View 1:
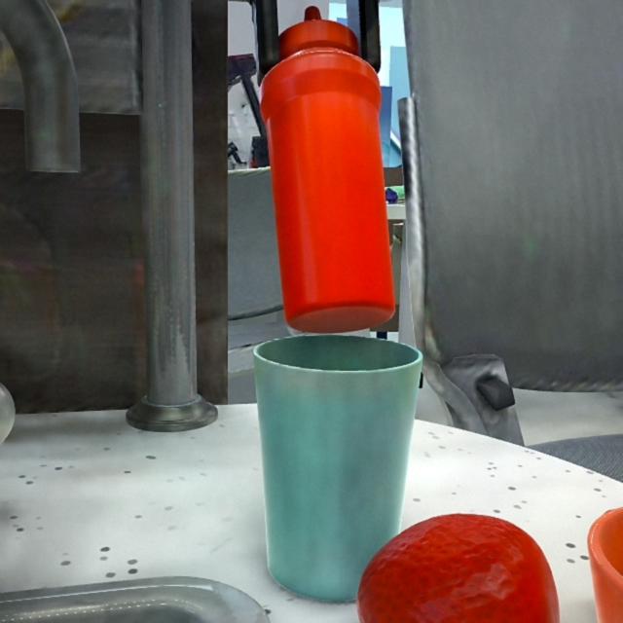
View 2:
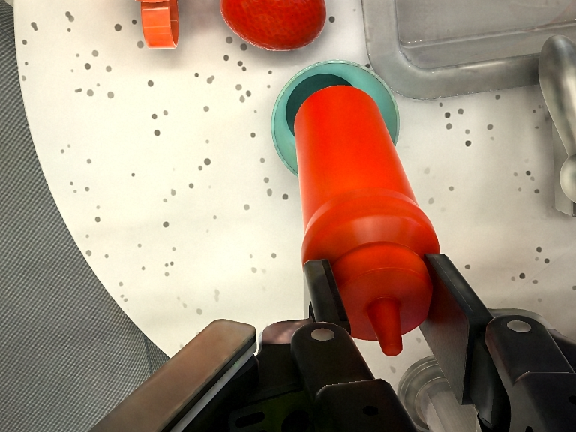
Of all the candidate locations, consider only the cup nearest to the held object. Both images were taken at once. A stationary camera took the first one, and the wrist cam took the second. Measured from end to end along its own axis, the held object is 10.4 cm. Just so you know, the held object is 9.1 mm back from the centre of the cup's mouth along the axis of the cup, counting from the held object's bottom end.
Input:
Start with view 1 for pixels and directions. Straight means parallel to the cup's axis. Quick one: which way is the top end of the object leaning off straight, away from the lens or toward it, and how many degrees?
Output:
Away from the lens, 25°
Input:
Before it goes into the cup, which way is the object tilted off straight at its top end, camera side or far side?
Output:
Far side
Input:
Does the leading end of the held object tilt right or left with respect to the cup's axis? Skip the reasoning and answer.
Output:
Right
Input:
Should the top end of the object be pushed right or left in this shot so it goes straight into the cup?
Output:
Right.
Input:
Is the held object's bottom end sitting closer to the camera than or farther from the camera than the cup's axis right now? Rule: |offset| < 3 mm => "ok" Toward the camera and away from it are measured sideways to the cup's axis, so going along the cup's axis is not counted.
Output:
ok
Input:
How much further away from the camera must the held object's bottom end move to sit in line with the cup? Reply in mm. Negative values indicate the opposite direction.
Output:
2.1
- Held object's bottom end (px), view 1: (340, 320)
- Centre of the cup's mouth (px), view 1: (337, 350)
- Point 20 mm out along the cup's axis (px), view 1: (339, 281)
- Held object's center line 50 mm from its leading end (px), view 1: (325, 160)
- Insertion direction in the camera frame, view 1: [-0.02, 0.99, 0.16]
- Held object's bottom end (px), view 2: (337, 122)
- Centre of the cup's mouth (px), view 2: (335, 126)
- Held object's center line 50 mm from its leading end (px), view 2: (358, 208)
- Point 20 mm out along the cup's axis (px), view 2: (340, 131)
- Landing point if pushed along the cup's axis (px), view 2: (334, 120)
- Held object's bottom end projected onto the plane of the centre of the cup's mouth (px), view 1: (339, 352)
